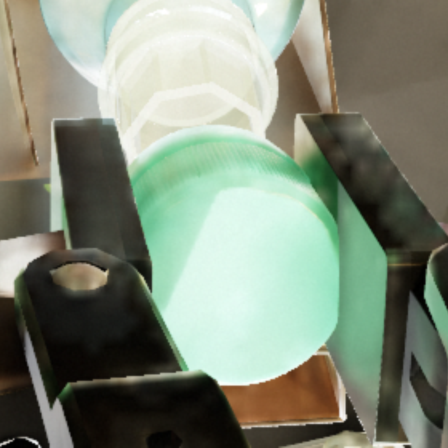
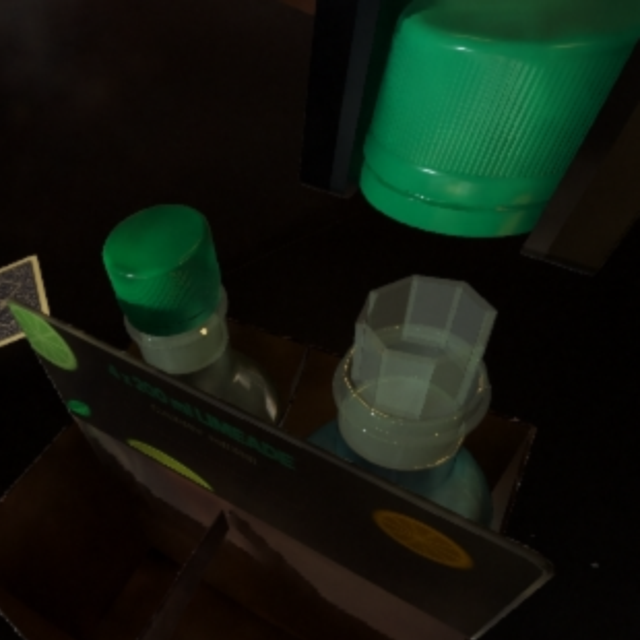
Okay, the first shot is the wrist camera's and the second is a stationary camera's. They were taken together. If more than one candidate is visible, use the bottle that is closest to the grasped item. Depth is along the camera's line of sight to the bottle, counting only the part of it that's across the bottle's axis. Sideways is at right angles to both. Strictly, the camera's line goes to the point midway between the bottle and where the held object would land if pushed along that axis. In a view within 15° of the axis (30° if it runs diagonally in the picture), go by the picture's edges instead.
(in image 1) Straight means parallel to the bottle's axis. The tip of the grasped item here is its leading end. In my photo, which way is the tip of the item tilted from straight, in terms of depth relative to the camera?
Away from the camera

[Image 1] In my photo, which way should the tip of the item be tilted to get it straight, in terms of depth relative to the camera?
Toward the camera

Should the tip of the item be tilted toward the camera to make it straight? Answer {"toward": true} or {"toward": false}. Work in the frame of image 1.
{"toward": true}

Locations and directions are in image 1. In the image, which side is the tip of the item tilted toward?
Left

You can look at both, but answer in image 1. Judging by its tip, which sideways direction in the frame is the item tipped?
Left

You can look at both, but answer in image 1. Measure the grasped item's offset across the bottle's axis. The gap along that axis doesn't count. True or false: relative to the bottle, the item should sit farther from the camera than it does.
True

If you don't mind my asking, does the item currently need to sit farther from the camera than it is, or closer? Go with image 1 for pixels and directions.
farther

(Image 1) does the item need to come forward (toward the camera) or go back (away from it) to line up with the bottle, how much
back, 2 mm
